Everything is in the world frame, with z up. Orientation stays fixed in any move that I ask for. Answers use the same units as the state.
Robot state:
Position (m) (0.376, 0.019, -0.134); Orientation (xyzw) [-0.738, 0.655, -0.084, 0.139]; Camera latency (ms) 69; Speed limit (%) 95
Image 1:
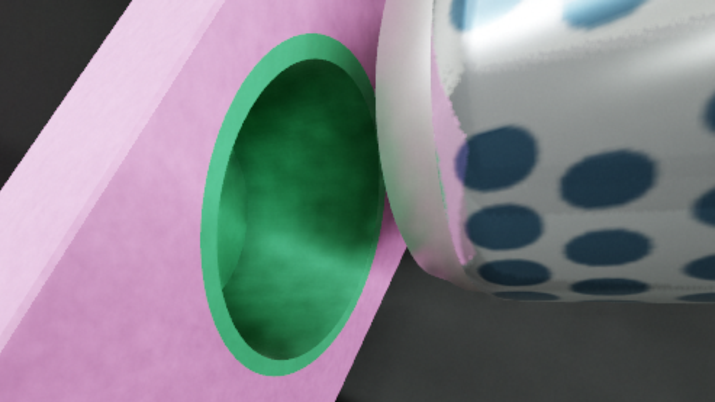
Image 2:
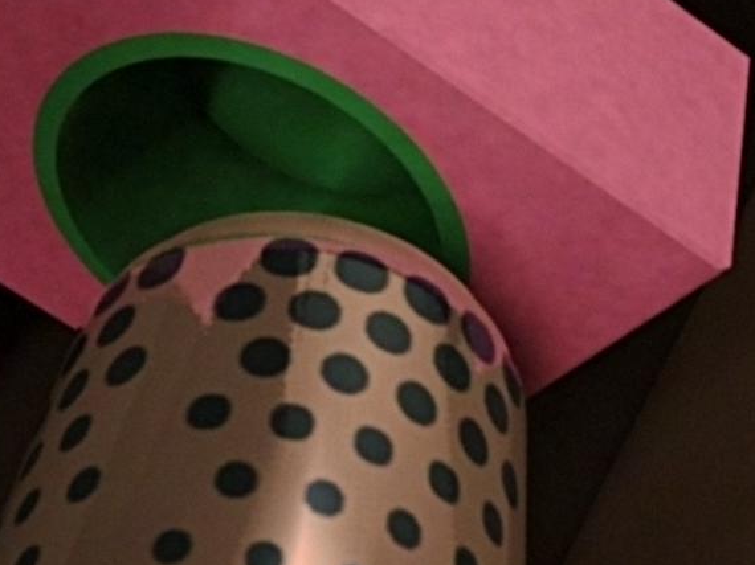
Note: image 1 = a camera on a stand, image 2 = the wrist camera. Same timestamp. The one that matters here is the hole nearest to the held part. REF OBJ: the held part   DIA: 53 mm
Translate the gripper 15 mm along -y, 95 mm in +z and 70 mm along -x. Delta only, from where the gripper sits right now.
(-0.070, -0.015, 0.095)
